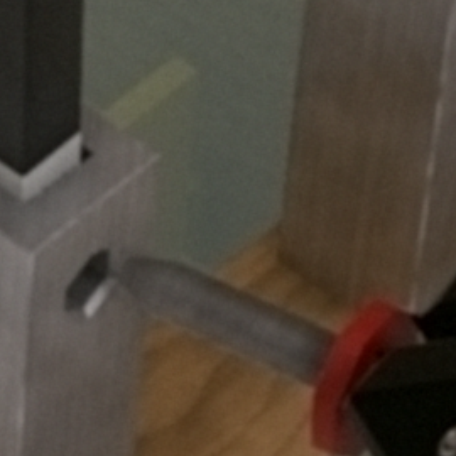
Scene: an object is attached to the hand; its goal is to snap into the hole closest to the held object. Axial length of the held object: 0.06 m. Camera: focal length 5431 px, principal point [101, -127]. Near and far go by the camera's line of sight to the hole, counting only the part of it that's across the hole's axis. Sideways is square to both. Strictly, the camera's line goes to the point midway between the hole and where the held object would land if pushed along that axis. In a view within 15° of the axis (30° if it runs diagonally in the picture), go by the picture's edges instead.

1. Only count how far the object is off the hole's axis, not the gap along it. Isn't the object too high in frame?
Yes
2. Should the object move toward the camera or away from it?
away
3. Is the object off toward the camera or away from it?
toward
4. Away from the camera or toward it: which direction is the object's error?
Toward the camera.
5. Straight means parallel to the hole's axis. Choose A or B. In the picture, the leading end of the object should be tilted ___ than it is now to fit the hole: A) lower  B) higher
B
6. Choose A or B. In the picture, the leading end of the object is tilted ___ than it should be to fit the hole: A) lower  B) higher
A
